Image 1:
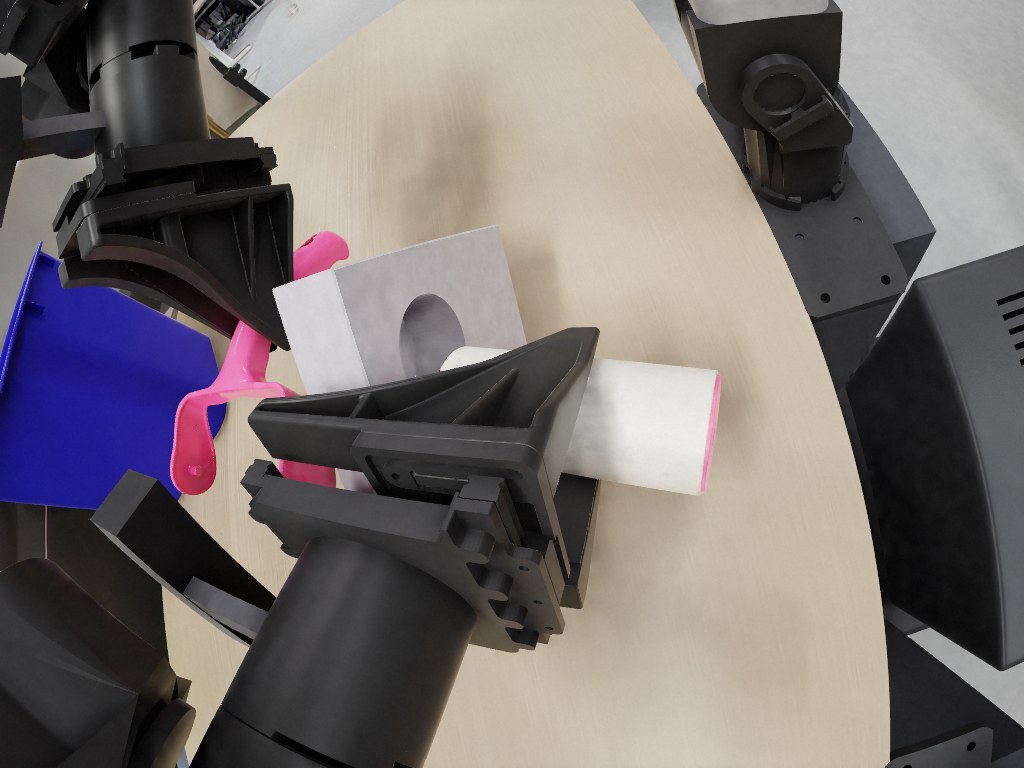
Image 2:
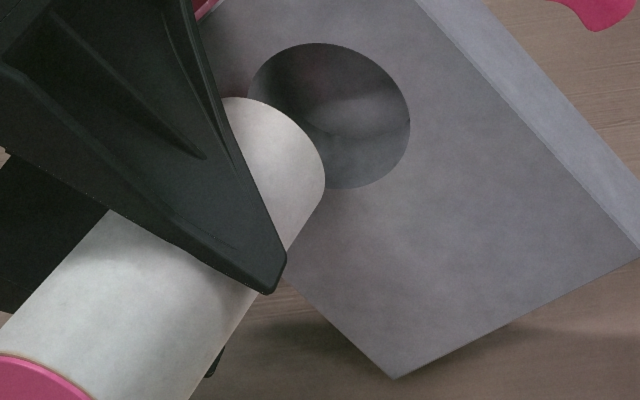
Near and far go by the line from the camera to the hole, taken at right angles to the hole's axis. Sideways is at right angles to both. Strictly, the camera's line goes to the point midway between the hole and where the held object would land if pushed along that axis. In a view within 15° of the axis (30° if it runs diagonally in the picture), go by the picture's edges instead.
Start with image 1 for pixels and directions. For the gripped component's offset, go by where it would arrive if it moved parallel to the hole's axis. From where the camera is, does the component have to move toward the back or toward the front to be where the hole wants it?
front
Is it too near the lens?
No
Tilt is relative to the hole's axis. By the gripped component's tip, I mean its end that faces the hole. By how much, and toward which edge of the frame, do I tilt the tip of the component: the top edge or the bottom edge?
10° toward the bottom edge
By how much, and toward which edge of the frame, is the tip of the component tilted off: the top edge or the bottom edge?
10° toward the top edge
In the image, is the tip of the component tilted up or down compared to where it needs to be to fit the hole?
up
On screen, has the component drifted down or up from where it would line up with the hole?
Down
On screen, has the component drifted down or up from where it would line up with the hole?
Down
